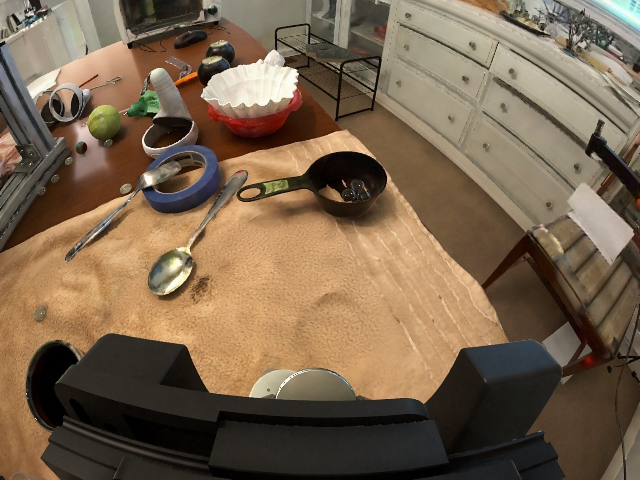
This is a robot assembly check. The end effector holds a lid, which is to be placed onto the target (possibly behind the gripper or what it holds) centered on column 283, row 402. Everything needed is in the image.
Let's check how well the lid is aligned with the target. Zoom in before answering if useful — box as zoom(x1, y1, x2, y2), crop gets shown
zoom(190, 270, 400, 480)
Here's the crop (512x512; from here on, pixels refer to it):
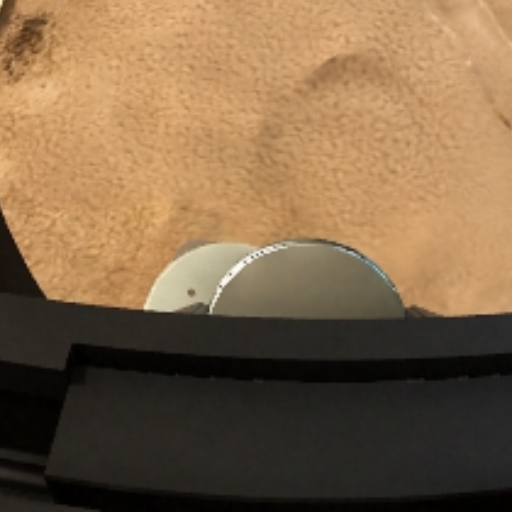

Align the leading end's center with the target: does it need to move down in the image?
no

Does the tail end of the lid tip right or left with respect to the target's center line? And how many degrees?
0 deg

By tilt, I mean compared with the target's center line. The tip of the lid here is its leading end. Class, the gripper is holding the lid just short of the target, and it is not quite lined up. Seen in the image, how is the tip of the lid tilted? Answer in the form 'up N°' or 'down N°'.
up 10°

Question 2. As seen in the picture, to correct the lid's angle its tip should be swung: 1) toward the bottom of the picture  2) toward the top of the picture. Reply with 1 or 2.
1

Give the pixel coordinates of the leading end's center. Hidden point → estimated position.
[306, 335]

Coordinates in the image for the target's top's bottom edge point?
[226, 408]

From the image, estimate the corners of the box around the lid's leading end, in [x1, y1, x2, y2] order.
[204, 237, 407, 430]

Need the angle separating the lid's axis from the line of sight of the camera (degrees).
6

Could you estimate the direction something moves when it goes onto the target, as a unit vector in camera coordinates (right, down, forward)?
[-0.03, 0.57, 0.82]

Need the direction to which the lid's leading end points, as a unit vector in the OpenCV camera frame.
[-0.02, 0.42, 0.91]

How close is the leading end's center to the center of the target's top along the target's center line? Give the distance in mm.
Hard to tell when looking along the axis: about 0 to 9 mm. A side view would help.

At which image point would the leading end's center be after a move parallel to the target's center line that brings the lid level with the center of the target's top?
[305, 336]
